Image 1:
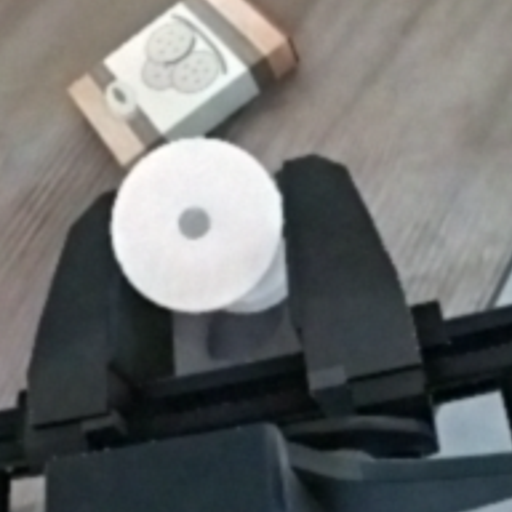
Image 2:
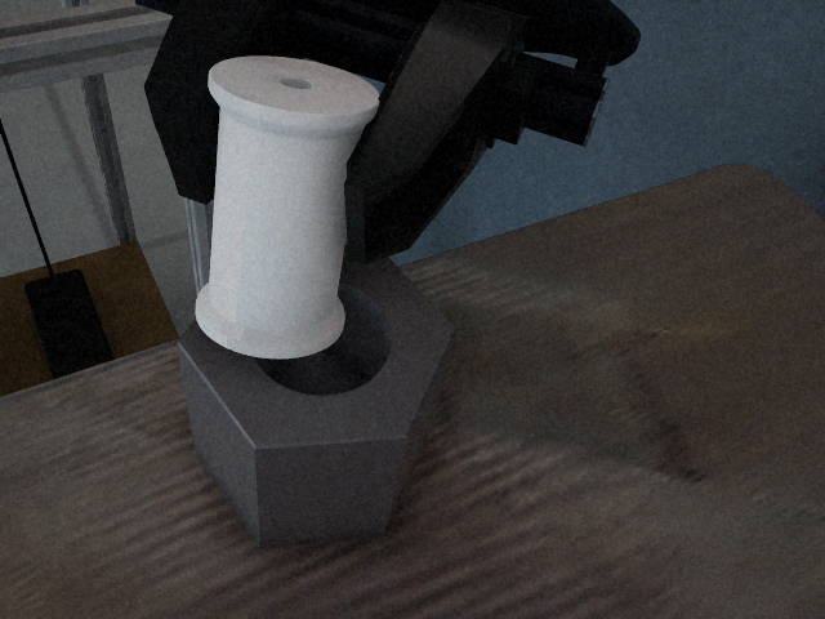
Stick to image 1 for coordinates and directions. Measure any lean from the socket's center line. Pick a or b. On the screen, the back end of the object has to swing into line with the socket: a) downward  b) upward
b
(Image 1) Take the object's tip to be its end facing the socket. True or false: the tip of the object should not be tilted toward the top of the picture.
True
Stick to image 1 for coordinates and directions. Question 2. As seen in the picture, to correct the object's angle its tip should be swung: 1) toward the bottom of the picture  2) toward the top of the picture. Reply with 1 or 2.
1
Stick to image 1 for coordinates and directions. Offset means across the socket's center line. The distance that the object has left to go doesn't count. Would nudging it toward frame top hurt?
Yes
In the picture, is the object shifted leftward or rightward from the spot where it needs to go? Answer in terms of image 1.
It's shifted rightward.
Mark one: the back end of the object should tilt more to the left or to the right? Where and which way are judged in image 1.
left
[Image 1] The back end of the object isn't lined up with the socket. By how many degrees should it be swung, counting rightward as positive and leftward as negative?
-6.1°
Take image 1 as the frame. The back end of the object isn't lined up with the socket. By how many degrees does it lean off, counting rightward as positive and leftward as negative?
+6.1°
